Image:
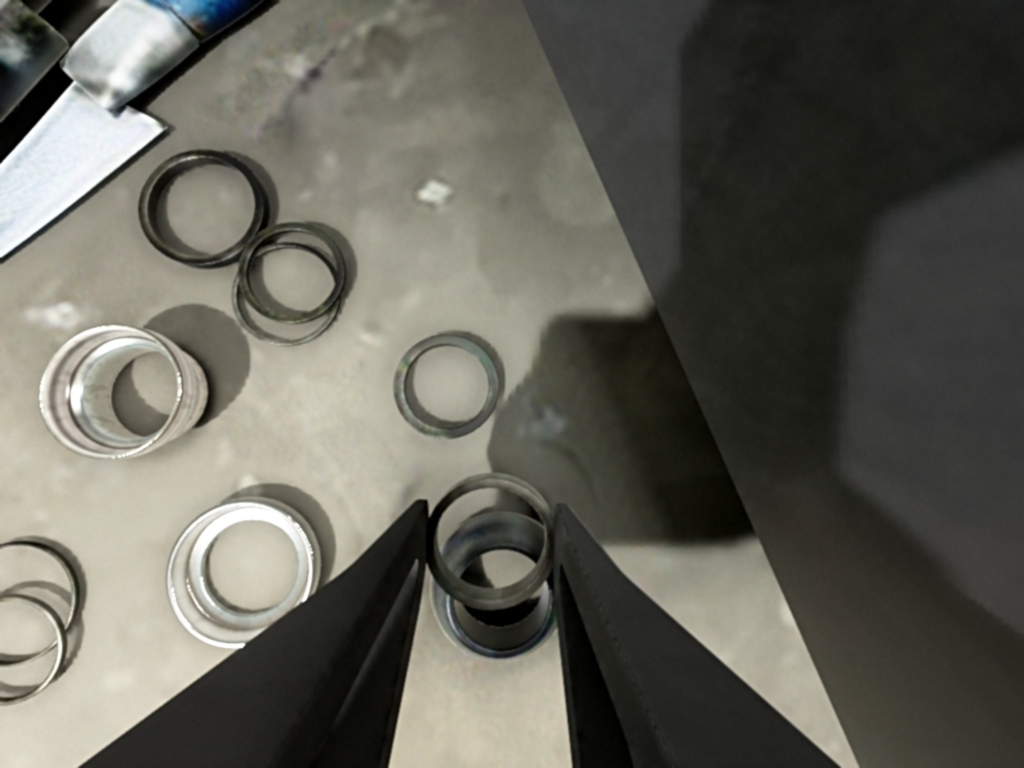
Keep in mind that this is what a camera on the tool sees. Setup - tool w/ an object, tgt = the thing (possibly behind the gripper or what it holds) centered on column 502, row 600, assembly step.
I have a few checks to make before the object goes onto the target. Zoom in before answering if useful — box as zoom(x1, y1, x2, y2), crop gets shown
zoom(210, 298, 680, 768)
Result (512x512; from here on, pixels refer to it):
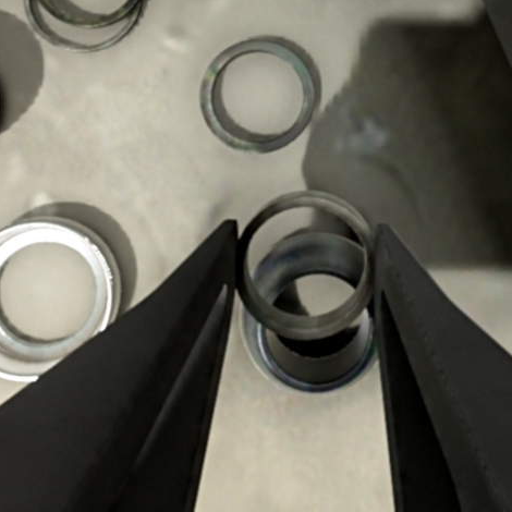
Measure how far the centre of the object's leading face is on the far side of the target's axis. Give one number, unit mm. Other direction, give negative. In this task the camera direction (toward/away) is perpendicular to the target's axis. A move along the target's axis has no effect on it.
-24.8
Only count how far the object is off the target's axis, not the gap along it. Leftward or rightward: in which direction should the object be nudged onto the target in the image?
Rightward
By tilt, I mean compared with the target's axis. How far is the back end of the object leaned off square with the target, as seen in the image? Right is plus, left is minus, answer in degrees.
-2°
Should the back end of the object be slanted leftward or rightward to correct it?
It should be slanted rightward.
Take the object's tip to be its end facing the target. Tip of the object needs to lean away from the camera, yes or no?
Yes
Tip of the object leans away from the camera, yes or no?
No
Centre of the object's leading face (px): (306, 258)
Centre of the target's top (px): (318, 328)
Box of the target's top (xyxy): [253, 263, 380, 395]
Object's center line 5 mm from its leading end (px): (306, 266)
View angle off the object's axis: 23 deg
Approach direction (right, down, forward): [-0.05, 0.08, 0.99]
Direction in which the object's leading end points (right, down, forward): [-0.02, -0.03, 1.00]
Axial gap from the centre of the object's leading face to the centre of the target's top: 17.2 mm
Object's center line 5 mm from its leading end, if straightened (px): (306, 264)
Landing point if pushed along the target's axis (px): (306, 241)
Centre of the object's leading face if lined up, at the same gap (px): (320, 360)
